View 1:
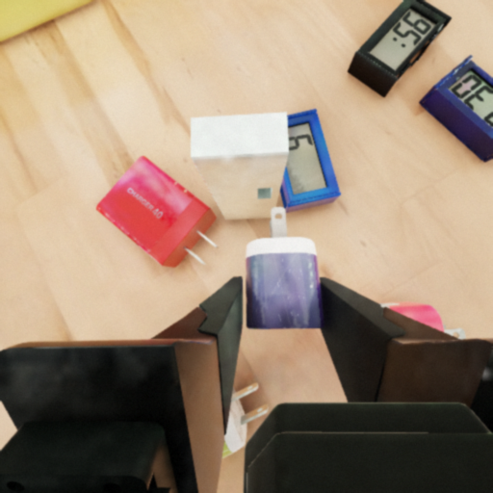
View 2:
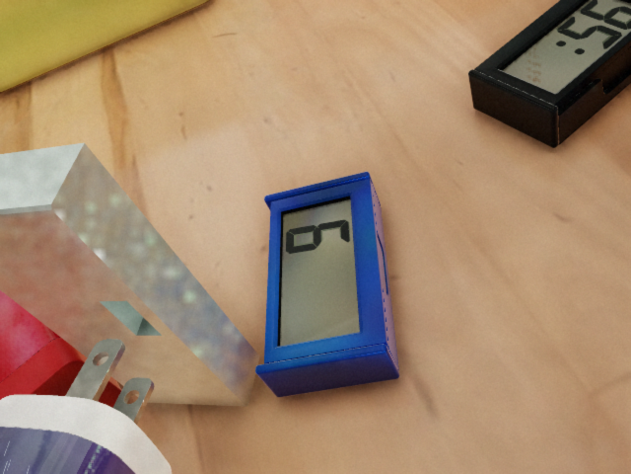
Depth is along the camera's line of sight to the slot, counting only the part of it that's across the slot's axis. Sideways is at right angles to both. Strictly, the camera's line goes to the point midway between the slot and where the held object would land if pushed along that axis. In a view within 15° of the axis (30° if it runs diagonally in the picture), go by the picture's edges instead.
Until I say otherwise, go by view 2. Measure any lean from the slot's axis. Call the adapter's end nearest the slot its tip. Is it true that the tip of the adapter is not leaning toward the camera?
Yes
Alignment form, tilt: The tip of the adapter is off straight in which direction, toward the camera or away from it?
The tip is off straight by 7° away from the camera.
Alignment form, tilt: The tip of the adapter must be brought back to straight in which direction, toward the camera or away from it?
The tip must be brought back 7° toward the camera.
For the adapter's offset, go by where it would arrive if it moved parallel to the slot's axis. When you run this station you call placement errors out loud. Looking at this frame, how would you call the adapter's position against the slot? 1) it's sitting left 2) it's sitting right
2
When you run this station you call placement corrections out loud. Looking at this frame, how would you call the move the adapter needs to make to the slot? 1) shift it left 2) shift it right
1
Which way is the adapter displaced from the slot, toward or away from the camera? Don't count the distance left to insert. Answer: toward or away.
toward
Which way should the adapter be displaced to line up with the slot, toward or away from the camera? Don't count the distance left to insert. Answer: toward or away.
away
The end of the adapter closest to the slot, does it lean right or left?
It leans right.
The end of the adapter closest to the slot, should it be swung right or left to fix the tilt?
It should be swung left.
